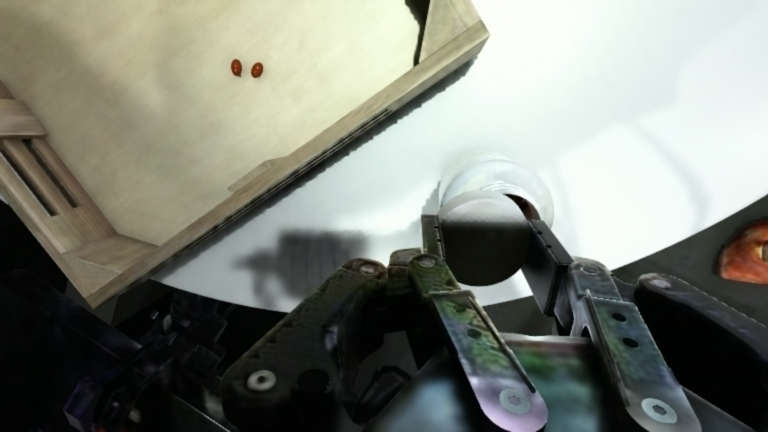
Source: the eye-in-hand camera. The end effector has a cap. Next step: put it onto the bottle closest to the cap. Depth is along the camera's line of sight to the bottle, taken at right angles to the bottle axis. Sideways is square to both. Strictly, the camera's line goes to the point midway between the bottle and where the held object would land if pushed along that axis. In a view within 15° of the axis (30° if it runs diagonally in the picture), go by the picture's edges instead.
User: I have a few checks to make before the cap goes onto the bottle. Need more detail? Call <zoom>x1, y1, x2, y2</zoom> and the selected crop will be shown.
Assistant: <zoom>370, 100, 590, 320</zoom>
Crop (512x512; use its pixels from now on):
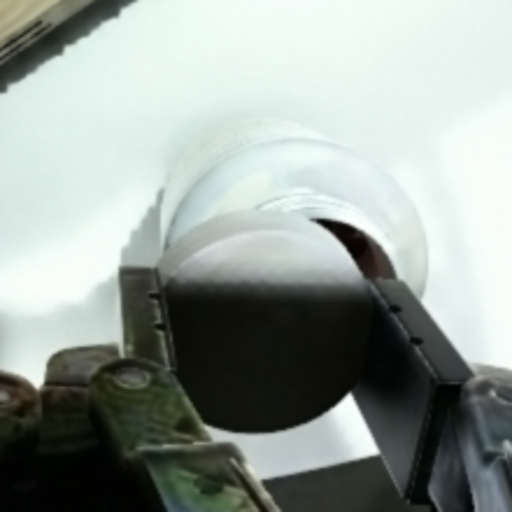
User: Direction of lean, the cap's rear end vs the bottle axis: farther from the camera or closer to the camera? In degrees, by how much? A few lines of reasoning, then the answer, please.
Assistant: Leading end at (250, 311)
10 mm back along its center line: (260, 336)
If it were straight, that would be at (256, 326)
The difference has a component of 10.8 px farther from the camera
At about 5.58 px/mm, that's 10.8 / 5.58 = 1.9 mm
Its rear end leans asin(1.9 / 10) = 11° that way, so its leading end points closer to the camera
Answer: 11° farther
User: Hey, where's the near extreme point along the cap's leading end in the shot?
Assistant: (202, 221)
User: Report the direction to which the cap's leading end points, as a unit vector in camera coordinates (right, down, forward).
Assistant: [0.04, -0.40, 0.92]
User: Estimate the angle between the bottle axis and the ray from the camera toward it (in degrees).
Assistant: 18
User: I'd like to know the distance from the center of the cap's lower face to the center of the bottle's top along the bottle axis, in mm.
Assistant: 7.1
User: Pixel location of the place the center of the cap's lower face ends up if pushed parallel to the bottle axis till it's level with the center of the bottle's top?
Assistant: (246, 301)
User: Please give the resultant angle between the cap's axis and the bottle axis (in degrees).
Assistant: 11
